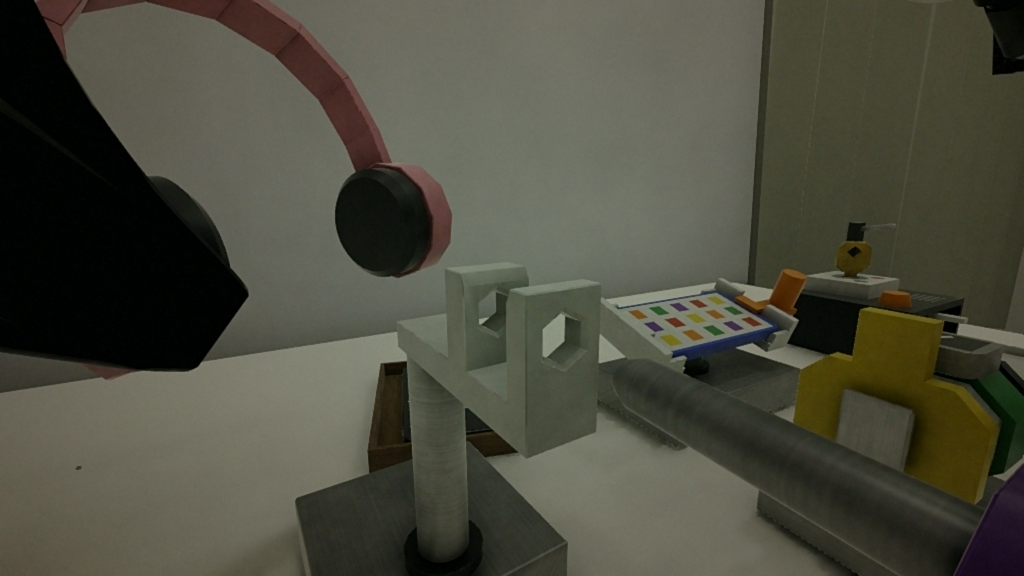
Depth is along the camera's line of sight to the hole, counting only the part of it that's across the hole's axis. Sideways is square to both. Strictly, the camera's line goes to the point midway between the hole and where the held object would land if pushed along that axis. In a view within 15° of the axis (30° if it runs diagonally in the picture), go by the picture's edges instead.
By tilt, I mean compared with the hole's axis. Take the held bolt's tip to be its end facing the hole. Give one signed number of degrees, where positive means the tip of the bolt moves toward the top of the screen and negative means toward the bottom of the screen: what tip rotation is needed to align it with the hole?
-3.0

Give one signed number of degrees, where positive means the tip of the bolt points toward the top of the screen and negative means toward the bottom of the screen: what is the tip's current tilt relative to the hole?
3.0

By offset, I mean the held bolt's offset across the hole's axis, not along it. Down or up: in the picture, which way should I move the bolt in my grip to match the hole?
up

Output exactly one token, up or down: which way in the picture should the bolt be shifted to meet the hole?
up

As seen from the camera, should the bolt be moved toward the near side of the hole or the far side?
far

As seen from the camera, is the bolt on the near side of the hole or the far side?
near

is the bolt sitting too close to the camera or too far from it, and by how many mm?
too close to the camera, 2.9 mm
